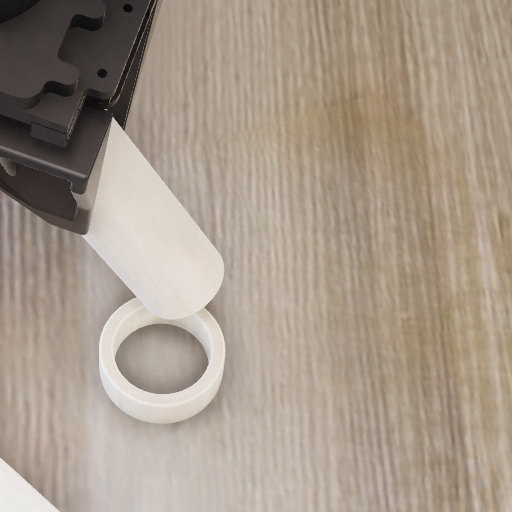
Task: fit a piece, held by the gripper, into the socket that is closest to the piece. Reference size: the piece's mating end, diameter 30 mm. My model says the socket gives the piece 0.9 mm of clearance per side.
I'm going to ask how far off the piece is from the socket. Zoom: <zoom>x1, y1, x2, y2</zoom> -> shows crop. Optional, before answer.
<zoom>50, 120, 340, 410</zoom>
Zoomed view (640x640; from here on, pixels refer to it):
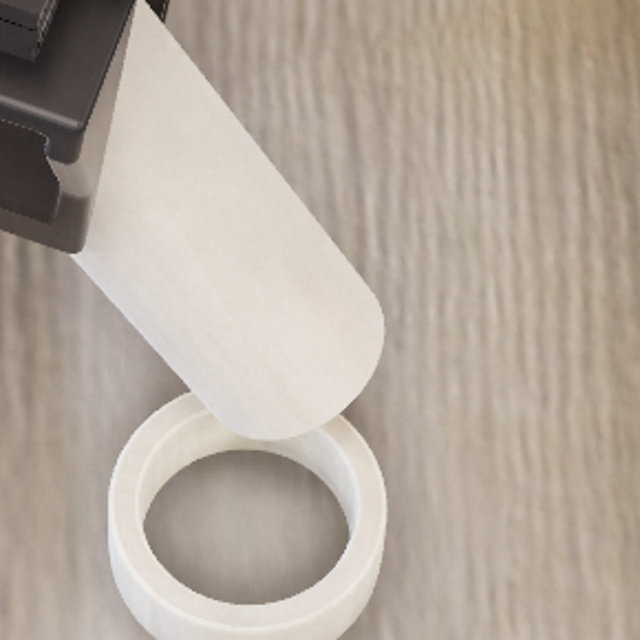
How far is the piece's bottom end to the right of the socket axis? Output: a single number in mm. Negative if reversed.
5.4
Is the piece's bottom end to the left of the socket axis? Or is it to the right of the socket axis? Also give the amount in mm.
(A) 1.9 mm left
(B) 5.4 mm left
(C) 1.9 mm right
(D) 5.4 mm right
D
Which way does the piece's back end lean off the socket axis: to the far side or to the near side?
far side
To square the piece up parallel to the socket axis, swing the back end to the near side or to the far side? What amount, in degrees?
near side, 5.3°
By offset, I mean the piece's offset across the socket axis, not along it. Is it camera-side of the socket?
No.
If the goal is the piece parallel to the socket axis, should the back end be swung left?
no
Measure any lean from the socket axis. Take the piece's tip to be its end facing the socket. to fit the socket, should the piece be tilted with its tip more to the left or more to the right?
left
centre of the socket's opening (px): (247, 502)
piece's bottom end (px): (293, 353)
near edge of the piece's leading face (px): (284, 439)
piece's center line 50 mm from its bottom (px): (136, 166)
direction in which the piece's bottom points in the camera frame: [0.40, 0.53, 0.75]
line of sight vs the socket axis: 25.6°
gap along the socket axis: 13.8 mm
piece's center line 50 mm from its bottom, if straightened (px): (306, 180)
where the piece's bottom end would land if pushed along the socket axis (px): (290, 396)
